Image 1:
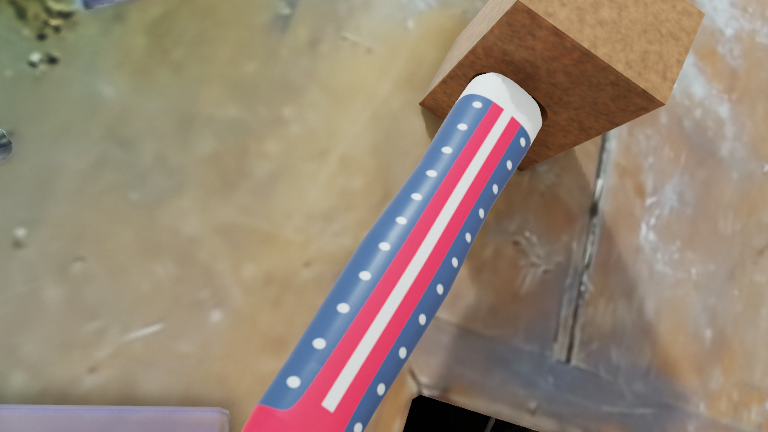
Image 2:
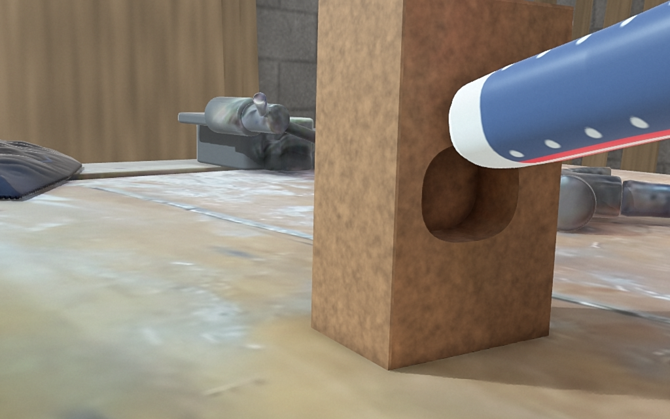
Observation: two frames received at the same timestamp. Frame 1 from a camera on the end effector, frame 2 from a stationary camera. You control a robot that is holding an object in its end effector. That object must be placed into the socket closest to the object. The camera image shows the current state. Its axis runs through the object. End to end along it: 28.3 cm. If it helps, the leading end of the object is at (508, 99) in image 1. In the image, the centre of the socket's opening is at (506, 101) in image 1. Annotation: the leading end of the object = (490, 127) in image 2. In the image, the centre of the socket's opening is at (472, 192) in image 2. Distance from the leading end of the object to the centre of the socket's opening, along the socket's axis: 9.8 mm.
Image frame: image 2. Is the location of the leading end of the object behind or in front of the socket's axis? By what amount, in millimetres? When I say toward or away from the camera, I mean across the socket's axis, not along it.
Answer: 6.5 mm in front
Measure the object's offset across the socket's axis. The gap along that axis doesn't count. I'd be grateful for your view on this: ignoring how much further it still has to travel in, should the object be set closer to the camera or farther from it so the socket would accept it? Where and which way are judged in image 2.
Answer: farther
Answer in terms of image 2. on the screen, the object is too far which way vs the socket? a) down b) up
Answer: b
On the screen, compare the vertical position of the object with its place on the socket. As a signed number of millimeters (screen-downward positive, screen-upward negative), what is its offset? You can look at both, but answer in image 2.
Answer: -17.5 mm
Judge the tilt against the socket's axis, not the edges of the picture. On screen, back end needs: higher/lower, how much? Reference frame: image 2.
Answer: Lower, 12°
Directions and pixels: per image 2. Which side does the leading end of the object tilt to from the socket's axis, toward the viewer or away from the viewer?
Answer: Away
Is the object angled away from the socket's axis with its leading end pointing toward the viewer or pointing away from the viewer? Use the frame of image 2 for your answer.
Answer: Away
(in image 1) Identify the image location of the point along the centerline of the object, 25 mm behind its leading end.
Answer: (480, 142)
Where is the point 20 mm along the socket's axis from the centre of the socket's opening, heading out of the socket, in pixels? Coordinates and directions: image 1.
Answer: (485, 140)
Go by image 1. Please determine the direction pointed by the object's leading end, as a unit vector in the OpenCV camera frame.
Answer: [0.50, -0.71, 0.50]
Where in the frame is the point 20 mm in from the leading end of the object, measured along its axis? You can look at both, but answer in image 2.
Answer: (543, 111)
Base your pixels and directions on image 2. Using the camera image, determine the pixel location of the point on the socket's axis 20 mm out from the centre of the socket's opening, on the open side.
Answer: (527, 203)
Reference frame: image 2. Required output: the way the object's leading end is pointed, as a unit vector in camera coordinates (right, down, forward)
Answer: [-0.41, 0.08, 0.91]
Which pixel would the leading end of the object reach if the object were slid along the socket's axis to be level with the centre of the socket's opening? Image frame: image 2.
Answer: (464, 125)
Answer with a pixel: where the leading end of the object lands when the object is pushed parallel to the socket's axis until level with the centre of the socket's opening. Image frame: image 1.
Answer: (519, 78)
